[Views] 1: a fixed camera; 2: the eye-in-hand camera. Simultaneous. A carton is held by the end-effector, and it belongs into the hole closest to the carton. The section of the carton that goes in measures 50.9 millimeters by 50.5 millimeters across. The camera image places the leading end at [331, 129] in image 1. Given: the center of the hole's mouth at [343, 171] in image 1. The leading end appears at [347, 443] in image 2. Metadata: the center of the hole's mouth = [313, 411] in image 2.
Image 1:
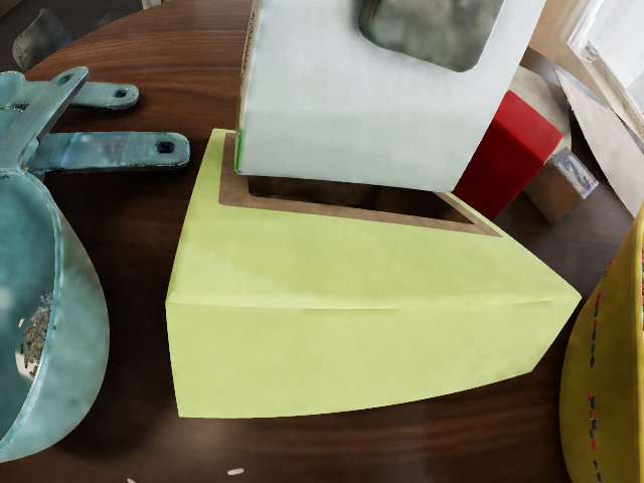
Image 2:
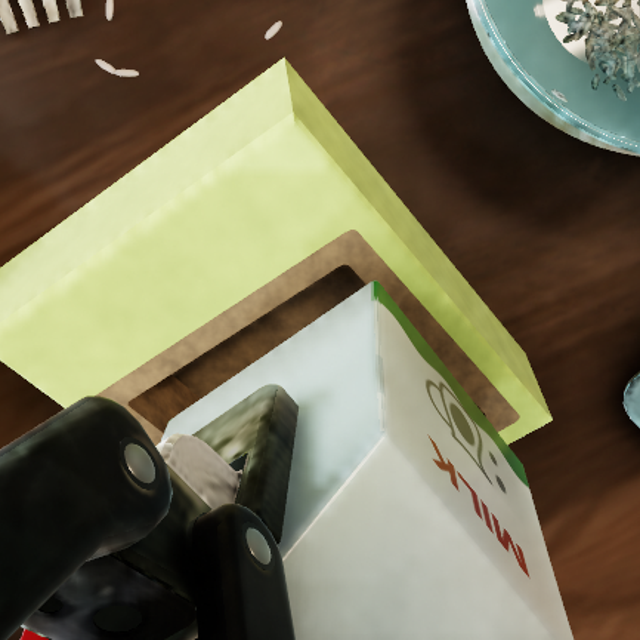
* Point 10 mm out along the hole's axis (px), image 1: [352, 136]
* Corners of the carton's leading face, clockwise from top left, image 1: [237, 87], [384, 107], [452, 195], [233, 176]
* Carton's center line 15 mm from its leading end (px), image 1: [346, 78]
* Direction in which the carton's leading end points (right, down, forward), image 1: [-0.23, 0.70, 0.68]
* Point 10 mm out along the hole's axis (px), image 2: [318, 447]
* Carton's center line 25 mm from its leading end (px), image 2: [346, 520]
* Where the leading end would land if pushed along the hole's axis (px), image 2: [341, 406]
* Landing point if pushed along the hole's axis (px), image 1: [323, 165]
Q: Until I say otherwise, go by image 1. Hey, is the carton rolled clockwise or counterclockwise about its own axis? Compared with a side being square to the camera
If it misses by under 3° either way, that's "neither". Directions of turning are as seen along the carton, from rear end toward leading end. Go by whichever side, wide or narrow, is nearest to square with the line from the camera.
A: Counterclockwise
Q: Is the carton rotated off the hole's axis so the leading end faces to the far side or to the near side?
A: Far side
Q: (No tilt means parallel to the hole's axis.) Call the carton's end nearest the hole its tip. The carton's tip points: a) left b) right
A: a
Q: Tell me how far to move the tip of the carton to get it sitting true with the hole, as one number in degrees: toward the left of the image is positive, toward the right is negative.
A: -2°
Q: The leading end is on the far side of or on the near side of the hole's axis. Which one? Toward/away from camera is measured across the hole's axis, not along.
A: Far side
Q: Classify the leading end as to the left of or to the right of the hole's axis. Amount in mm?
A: 5.7 mm left
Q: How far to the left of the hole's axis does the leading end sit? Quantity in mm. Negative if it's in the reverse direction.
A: 5.7
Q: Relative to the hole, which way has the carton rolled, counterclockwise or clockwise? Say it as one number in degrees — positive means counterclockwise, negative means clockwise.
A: 1
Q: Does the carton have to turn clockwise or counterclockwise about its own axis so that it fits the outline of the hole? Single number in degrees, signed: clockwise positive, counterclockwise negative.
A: 1
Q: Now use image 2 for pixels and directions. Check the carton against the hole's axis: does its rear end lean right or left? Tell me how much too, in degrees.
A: 5° left
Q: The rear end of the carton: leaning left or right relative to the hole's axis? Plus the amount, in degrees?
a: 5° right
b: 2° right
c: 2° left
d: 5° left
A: d
